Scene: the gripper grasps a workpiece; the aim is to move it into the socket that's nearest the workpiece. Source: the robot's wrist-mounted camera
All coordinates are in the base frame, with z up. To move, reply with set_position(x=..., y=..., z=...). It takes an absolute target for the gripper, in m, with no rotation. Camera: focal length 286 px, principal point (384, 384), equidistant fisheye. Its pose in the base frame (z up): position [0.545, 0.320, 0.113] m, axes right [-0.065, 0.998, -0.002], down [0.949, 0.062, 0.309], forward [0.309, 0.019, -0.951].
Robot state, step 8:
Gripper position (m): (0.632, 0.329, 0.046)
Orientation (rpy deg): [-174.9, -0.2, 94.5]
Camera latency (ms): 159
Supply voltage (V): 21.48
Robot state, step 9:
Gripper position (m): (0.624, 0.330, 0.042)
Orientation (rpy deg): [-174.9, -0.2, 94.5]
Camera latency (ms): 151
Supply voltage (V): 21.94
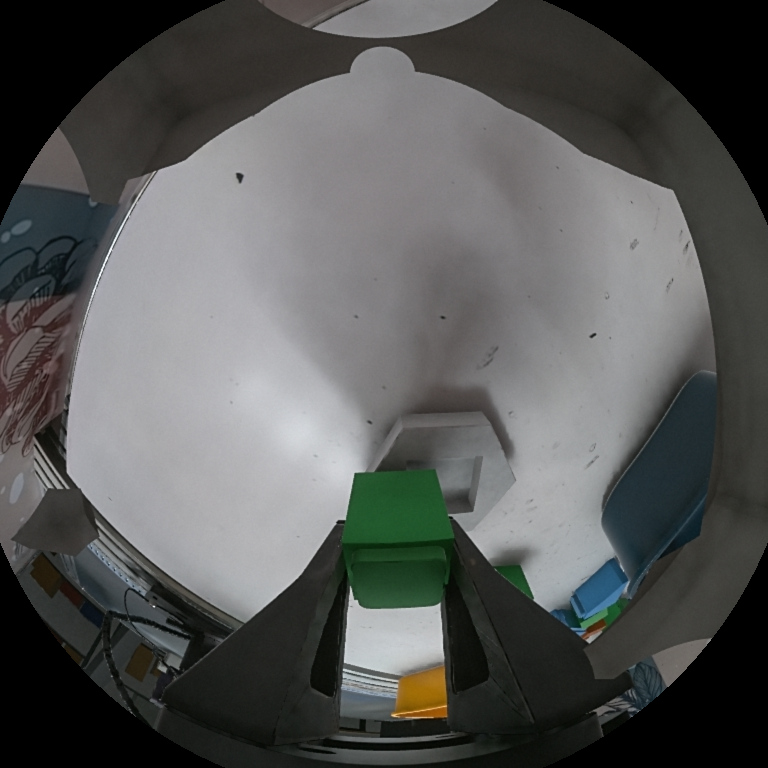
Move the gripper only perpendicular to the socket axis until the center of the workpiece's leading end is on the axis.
set_position(x=0.623, y=0.351, z=0.042)

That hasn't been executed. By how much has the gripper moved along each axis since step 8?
(-0.008, 0.001, -0.004)

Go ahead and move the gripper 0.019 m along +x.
set_position(x=0.643, y=0.330, z=0.042)
